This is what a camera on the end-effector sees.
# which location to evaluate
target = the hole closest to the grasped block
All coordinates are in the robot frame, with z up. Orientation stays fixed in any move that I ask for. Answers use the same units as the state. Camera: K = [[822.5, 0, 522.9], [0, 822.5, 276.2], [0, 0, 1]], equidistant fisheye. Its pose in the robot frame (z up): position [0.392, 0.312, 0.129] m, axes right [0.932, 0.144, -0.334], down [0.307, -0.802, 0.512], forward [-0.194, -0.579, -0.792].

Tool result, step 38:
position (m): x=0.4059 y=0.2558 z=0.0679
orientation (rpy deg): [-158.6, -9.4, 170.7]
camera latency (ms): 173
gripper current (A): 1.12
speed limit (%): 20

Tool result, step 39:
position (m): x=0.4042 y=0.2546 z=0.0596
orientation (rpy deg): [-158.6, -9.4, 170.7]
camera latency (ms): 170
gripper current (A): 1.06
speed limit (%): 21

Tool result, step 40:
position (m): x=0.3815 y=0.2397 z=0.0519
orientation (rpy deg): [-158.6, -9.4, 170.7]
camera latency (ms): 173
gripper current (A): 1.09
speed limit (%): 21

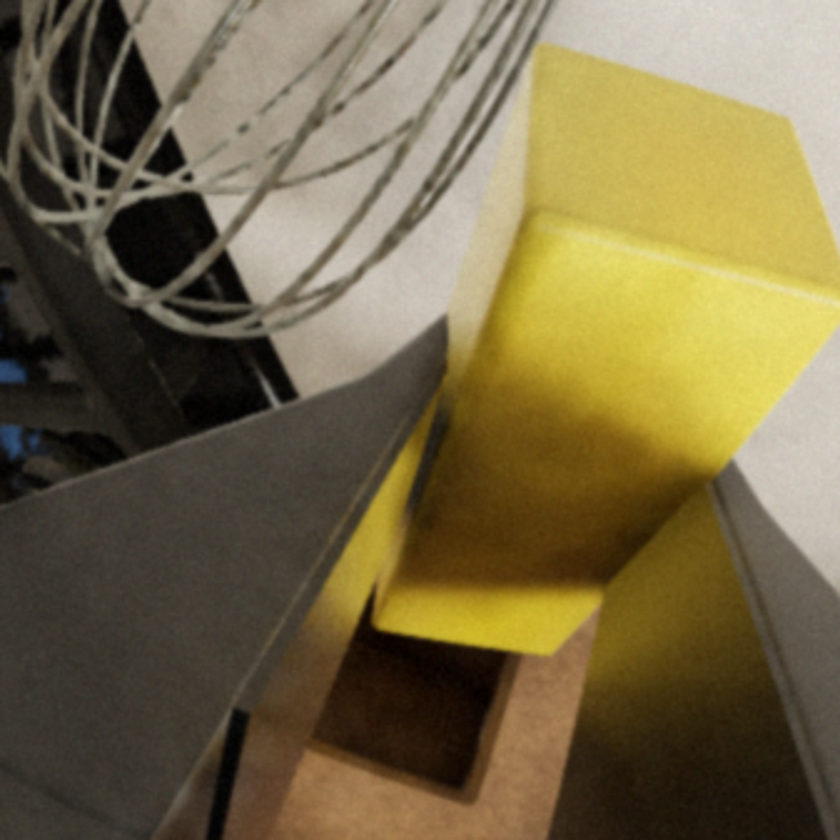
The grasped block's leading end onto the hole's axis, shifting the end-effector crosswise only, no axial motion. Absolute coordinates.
x=0.3776 y=0.2399 z=0.0653

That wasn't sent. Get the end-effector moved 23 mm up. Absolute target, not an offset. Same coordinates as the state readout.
x=0.3815 y=0.2397 z=0.0749

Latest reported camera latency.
173 ms

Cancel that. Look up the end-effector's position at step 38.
x=0.4059 y=0.2558 z=0.0679
